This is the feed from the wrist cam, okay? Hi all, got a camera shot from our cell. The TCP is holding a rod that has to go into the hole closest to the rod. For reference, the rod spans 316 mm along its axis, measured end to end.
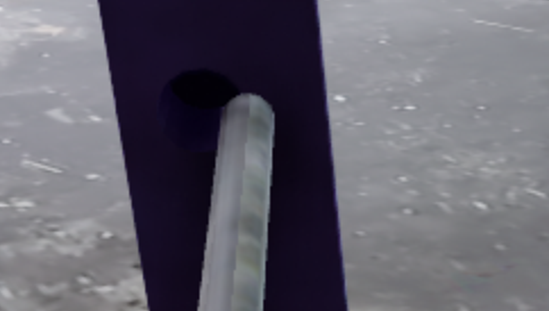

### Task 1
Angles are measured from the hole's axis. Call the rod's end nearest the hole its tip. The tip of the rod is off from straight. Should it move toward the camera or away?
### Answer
away
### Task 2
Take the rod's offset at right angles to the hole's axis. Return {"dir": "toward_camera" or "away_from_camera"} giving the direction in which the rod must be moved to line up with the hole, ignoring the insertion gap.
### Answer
{"dir": "away_from_camera"}
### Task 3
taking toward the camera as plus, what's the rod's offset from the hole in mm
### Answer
+1.1 mm
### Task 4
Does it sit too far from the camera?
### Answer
No.
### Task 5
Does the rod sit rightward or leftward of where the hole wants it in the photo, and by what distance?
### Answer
Rightward, 6.7 mm
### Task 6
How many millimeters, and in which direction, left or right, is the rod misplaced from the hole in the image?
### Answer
6.7 mm, right
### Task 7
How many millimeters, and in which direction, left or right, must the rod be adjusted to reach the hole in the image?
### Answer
6.7 mm, left
